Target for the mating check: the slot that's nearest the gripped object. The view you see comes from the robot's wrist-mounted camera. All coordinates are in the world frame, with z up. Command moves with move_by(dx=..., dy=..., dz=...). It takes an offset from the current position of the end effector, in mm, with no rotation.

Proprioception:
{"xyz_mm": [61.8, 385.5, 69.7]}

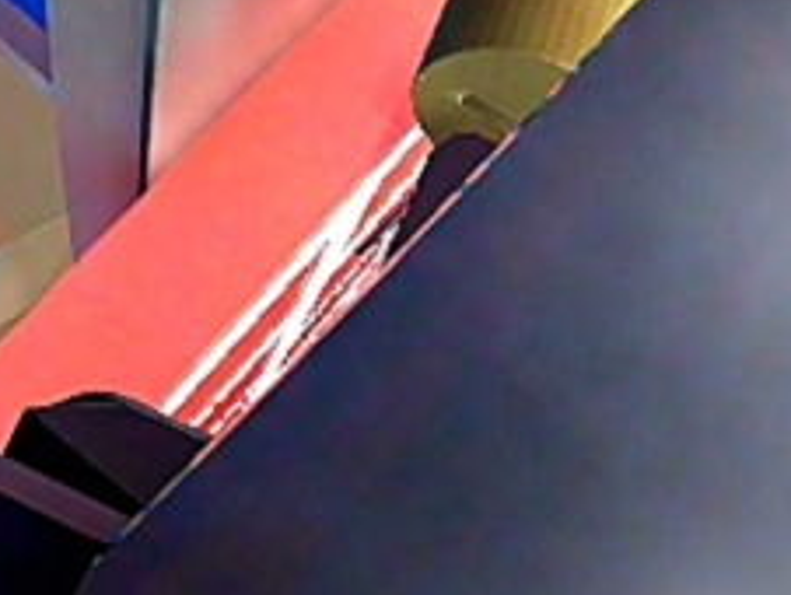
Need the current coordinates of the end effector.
[61.8, 385.5, 69.7]
